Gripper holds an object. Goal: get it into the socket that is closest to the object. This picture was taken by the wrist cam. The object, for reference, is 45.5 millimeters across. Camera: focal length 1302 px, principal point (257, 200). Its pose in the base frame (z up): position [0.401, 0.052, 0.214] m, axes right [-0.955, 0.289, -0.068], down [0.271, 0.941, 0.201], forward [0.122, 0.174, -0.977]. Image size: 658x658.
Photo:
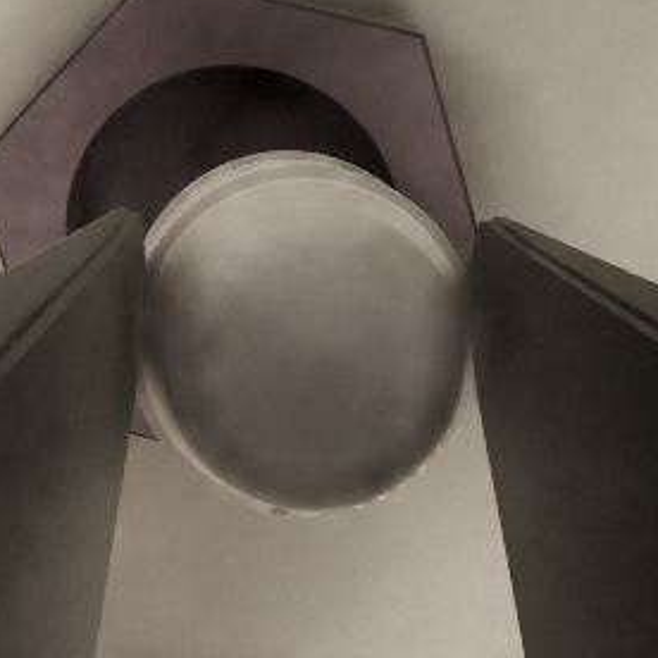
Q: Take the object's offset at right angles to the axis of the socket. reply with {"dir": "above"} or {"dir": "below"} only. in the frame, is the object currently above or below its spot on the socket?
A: {"dir": "below"}

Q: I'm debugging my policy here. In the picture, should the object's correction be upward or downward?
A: Upward
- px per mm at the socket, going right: 6.6

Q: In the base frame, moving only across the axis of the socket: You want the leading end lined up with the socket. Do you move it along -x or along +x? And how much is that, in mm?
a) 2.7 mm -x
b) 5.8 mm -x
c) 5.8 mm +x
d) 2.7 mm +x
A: c

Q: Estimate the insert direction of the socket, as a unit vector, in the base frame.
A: [0.00, 0.00, -1.00]
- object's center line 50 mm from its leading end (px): (304, 341)
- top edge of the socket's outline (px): (231, 64)
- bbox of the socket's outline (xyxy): [66, 65, 401, 393]
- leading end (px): (287, 309)
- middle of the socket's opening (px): (232, 233)

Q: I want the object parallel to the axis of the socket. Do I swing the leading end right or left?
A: right

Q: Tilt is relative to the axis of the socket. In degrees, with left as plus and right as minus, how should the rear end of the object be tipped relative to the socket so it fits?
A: +5°

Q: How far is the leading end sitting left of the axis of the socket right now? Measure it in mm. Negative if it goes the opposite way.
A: -8.7

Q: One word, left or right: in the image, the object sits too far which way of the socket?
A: right
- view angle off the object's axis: 4°

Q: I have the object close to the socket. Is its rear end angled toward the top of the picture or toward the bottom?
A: Top

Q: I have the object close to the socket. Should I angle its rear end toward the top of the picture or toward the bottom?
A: Bottom

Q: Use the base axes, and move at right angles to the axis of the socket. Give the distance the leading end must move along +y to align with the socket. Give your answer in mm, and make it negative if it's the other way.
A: -11.1

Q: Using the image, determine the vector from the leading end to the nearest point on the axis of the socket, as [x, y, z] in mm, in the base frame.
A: [5.8, -11.1, 0.0]
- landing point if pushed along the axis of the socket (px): (290, 292)
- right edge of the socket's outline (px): (401, 236)
